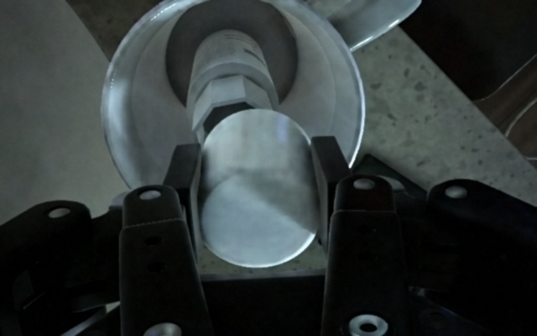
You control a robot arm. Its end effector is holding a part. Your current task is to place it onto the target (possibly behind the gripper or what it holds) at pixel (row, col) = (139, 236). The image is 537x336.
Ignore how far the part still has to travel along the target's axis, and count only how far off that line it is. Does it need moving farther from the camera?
No.

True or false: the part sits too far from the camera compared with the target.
True

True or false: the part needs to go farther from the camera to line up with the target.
False

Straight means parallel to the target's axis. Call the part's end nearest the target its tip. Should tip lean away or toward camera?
away

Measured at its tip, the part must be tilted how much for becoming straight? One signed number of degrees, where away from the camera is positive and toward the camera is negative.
+6°

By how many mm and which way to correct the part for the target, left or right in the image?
6 mm left

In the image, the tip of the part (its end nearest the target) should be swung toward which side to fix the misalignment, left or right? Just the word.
left

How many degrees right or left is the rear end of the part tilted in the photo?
4° left.
